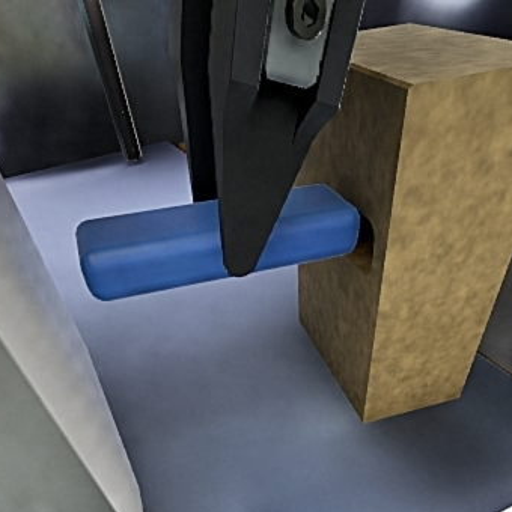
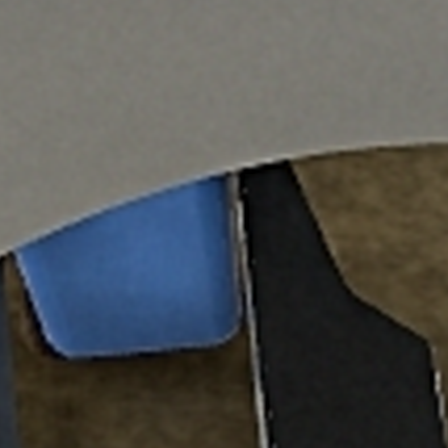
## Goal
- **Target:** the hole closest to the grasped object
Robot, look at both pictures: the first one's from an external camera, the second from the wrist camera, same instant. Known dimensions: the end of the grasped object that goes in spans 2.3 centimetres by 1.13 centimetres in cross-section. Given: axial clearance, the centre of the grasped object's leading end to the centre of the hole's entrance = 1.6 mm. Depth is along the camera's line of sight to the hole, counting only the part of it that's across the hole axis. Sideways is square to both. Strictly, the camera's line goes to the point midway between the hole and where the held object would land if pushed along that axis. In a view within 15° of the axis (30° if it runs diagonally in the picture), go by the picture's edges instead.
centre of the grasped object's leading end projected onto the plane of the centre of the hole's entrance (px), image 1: (349, 215)
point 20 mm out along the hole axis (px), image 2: (108, 192)
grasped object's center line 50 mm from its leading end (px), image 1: (157, 249)
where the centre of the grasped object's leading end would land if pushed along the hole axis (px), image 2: (148, 332)

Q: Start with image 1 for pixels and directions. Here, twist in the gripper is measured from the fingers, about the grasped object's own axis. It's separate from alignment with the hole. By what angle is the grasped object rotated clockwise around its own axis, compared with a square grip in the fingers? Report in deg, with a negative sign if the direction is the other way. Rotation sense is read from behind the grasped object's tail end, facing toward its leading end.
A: 1

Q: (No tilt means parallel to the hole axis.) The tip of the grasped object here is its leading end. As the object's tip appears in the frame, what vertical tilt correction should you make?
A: Tip tilted up
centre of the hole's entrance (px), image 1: (353, 235)
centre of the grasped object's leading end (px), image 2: (147, 324)
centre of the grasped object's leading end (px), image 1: (344, 216)
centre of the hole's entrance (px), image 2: (122, 310)
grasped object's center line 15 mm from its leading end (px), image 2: (129, 244)

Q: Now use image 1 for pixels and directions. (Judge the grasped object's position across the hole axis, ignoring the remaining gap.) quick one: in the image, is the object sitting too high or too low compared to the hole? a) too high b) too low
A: a

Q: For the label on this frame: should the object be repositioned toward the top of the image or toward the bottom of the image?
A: Bottom

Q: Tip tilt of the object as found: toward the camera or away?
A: As found, the tip is tilted 5° away from the camera.

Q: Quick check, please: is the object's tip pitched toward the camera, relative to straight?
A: No
